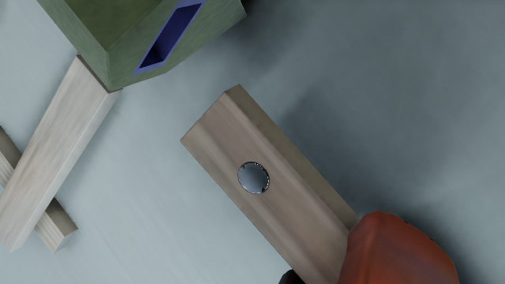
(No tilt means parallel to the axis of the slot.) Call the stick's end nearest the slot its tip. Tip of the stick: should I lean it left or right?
Right.

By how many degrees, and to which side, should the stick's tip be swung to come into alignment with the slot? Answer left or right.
2 degrees, right

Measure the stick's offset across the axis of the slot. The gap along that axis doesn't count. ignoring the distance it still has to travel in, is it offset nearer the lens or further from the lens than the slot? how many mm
further from the lens, 6.4 mm

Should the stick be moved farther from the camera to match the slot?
No

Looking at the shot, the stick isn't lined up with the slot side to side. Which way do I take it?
Right

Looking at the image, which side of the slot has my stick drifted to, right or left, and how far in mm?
Left, 4.1 mm

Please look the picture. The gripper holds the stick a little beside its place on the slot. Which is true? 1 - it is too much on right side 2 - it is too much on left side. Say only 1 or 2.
2

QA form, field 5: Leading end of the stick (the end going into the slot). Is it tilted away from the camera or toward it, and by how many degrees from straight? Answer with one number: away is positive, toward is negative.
-6°
